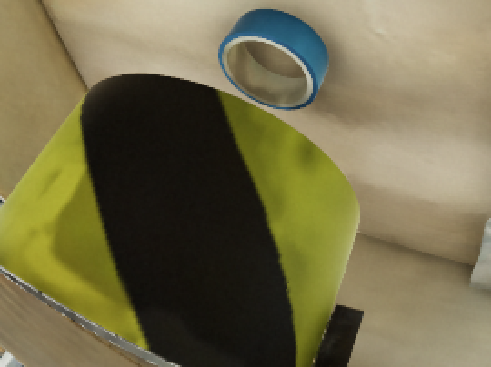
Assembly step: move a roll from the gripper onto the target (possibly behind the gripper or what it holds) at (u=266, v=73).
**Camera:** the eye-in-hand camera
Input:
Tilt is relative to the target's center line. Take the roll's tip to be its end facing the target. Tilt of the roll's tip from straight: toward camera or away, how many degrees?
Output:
Away, 4°

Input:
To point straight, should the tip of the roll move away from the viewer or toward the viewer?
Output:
toward

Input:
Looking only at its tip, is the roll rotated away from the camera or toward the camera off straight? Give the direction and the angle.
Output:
Away from the camera, 4°

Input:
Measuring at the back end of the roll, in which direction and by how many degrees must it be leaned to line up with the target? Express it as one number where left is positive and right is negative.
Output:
+3°

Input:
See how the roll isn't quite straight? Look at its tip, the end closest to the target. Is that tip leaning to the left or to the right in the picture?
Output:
Left

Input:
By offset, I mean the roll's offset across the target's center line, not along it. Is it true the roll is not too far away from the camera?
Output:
No
